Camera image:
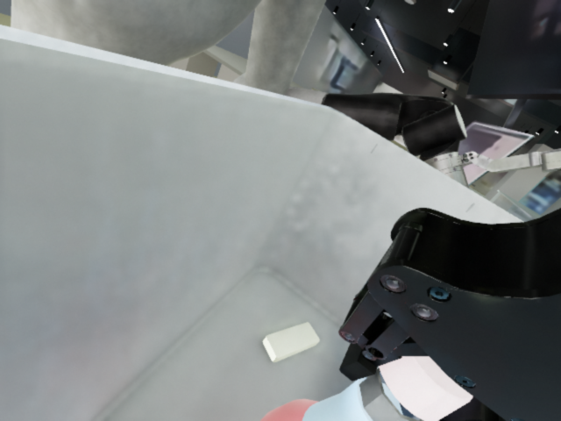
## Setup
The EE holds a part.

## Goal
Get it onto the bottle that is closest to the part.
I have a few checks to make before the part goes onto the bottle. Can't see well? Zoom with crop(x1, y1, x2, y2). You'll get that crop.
crop(300, 271, 450, 421)
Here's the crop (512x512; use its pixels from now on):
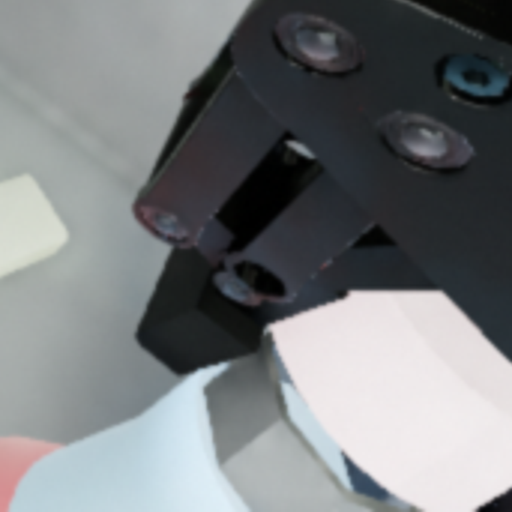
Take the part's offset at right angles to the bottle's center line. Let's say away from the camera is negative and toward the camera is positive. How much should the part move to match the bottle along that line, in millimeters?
-3.3 mm
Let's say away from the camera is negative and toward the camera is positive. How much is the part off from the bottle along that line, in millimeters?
+3.3 mm
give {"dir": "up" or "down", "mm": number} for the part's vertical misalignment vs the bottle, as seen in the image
{"dir": "up", "mm": 1.8}
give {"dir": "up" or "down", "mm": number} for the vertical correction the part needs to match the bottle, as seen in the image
{"dir": "down", "mm": 1.8}
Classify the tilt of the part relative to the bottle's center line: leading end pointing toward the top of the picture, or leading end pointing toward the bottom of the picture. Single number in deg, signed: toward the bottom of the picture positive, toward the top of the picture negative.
0
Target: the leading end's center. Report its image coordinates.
[373, 364]
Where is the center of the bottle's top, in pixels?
[348, 407]
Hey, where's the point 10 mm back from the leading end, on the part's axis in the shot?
[432, 320]
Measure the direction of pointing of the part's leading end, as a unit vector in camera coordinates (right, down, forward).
[-0.45, 0.77, 0.45]
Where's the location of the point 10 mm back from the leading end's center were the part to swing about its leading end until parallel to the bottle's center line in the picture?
[432, 320]
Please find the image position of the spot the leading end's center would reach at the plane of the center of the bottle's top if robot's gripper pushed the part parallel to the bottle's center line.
[324, 402]
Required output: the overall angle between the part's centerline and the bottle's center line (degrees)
0°
